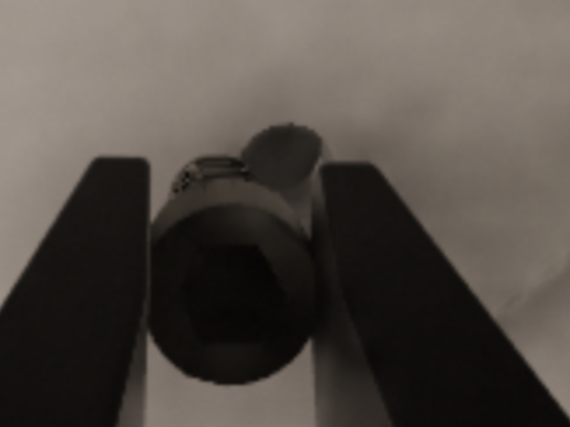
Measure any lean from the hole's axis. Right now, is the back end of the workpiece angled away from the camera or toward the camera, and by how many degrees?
Toward the camera, 5.0 degrees
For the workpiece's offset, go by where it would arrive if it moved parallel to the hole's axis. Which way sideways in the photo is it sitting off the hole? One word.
left
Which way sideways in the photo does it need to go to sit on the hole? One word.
right
